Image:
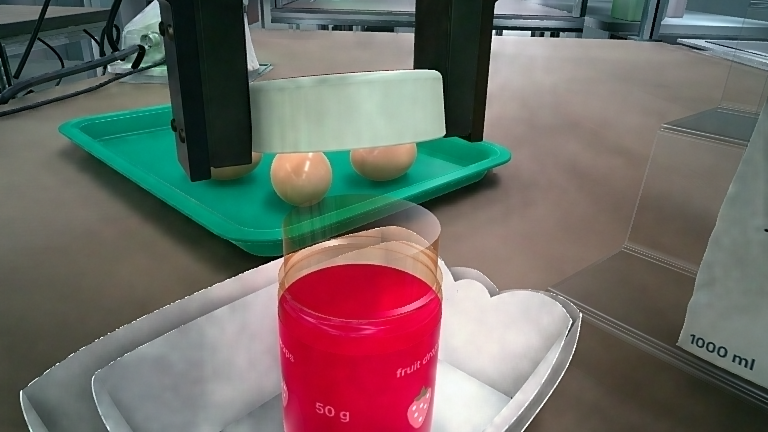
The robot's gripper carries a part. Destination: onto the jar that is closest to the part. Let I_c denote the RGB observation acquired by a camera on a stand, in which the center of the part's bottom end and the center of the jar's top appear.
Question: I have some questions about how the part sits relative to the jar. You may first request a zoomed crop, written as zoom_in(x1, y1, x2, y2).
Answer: zoom_in(190, 0, 530, 340)
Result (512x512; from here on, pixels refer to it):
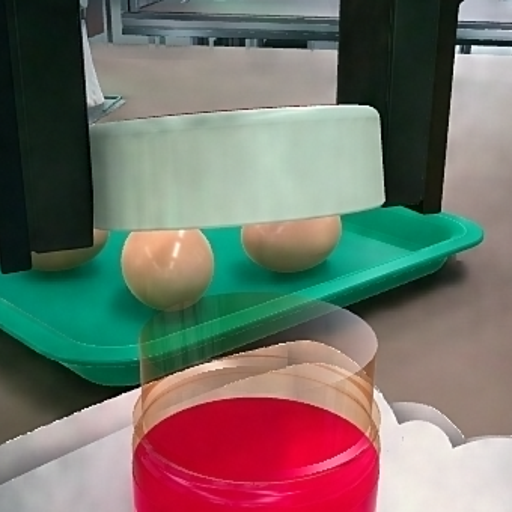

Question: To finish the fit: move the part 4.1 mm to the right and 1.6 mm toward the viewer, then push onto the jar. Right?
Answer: No. Swing the part's top 5° to the right and 12° toward the viewer, pivoting on its leading end. Then make that move, and guide it straight on.
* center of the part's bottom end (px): [238, 213]
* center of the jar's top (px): [258, 335]
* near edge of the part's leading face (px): [232, 227]
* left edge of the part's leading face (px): [91, 224]
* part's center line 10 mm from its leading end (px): [233, 159]
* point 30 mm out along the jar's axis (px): [260, 188]

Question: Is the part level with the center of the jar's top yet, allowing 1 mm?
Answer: no
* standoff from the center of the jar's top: 24.6 mm
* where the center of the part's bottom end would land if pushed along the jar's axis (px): [238, 331]
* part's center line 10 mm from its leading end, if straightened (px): [238, 160]
